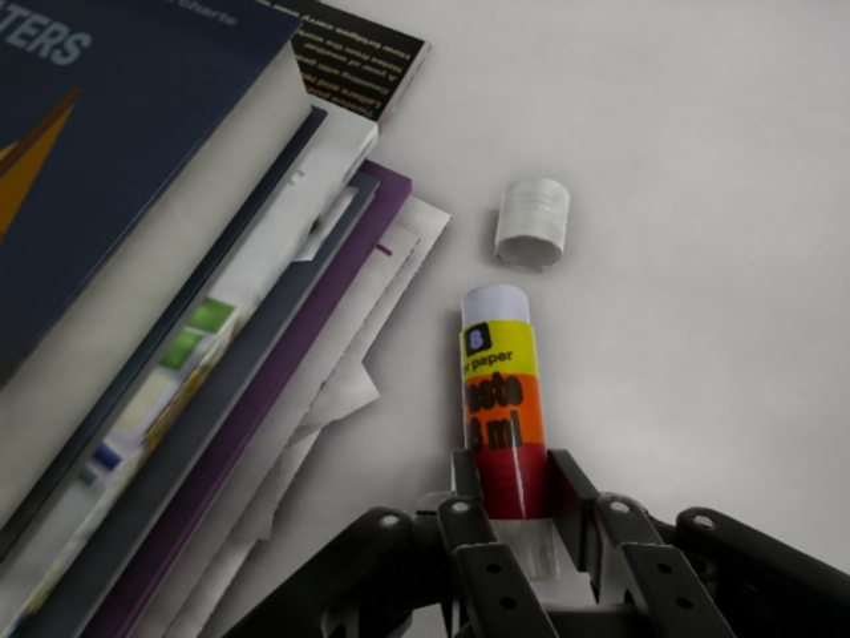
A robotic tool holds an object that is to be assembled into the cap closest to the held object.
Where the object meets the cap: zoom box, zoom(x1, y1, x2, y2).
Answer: zoom(290, 130, 760, 600)
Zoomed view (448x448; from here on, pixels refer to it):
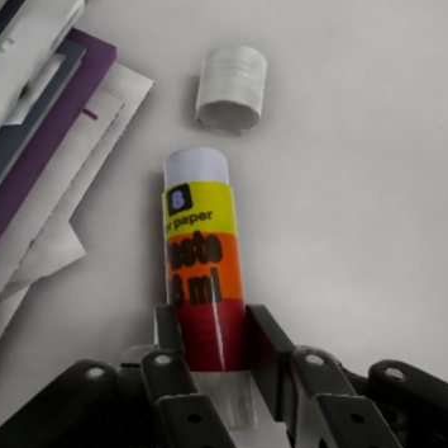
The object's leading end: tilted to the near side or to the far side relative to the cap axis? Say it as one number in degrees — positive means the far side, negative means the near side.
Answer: 1
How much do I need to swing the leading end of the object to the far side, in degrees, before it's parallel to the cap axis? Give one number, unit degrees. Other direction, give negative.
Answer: -1
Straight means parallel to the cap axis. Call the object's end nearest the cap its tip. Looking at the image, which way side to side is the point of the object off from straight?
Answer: Left
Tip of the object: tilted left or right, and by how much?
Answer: Left by 12°
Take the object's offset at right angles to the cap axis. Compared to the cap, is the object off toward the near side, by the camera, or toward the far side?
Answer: Toward the near side, 3.7 mm.
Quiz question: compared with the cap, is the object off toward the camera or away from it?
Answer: Toward it
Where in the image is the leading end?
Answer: (194, 158)
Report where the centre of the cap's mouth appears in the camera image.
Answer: (226, 117)
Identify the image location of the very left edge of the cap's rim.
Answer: (197, 113)
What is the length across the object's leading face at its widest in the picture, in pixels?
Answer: 57 px
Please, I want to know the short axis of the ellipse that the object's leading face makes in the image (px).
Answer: 22 px
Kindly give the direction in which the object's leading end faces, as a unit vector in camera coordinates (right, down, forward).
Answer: [-0.02, -0.93, 0.36]
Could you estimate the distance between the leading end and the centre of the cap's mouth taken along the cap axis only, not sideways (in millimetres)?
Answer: 23.6 mm
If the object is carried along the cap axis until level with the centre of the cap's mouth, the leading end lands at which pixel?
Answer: (202, 110)
